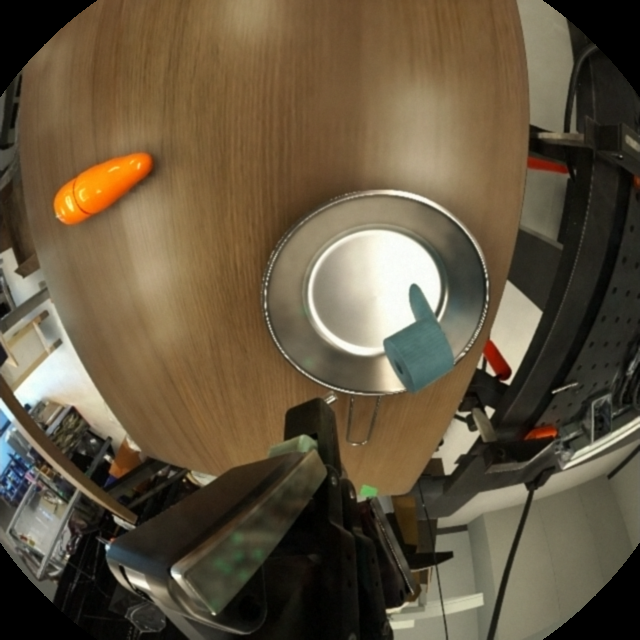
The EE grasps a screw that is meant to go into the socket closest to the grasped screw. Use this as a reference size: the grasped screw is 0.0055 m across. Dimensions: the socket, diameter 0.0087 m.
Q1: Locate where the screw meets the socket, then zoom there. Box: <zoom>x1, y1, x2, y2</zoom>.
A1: <zoom>320, 310, 440, 430</zoom>
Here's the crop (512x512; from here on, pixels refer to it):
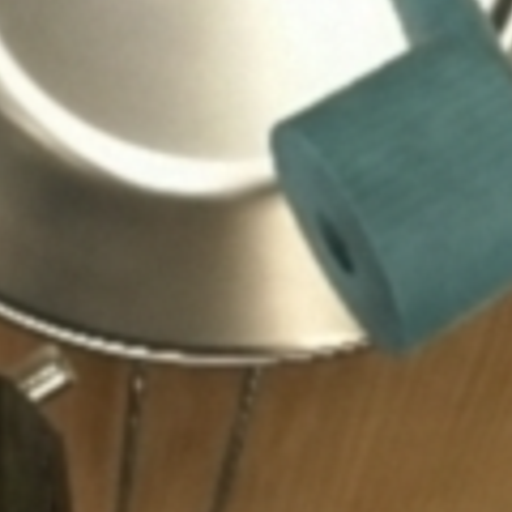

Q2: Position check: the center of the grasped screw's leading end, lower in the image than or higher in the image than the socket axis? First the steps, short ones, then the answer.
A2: Leading end at x=62, y=363, socket at x=334, y=242
Gap along the axis ≈ 34.9 mm
Pushed straight in, it lands at x=327, y=219
Its miss has a component of 22.7 px toward the top of the picture
Scale that way ≈ 8.4 px/mm
Offset = 22.7 / 8.4 = 2.7 mm
Answer: higher

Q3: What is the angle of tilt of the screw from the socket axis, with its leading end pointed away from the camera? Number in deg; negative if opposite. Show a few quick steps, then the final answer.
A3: If it were straight, the screw would be seen about 92° from end-on
It's seen about 100° from end-on
Its rear end leans 100 - 92 = 8° further from the camera, so its leading end points nearer to the camera
Answer: -8
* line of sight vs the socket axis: 77°
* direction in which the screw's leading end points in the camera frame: [0.83, -0.56, -0.06]
